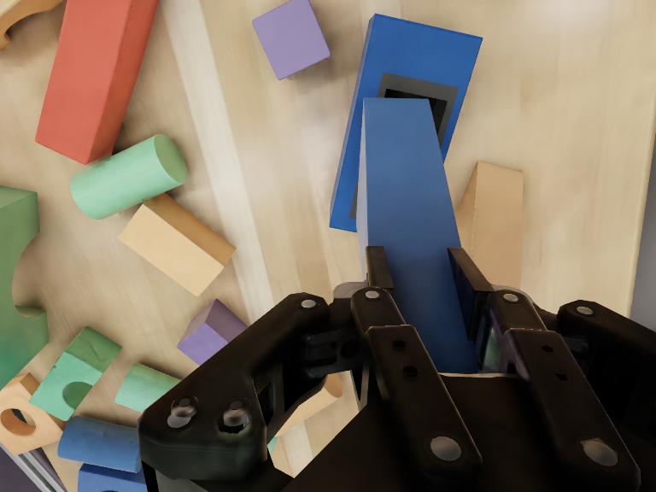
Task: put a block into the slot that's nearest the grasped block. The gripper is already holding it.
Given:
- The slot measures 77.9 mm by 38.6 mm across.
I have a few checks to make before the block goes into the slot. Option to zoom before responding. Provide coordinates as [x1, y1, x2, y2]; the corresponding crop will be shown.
[230, 0, 630, 400]
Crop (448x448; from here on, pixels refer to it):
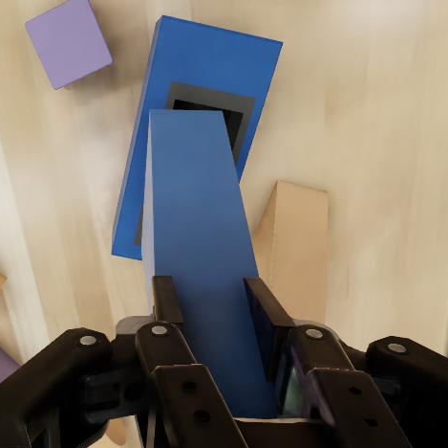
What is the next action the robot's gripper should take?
Twist the block 9° clockwise, as seen from its tail end. Shift the block 9.5 mm right. Then guide it straight in.
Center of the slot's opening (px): x=190, y=176
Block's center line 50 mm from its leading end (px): x=192, y=209
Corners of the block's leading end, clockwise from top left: x=149, y=108, x=222, y=110, x=205, y=253, x=140, y=250
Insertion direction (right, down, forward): [0.02, -0.40, 0.91]
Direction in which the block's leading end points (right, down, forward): [0.02, -0.38, 0.92]
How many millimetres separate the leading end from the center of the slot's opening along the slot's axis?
Can't tell exactly from nearly end-on: about 3 to 32 mm. A look from the side would settle it.
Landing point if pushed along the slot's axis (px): x=174, y=175
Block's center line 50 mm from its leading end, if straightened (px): x=192, y=211
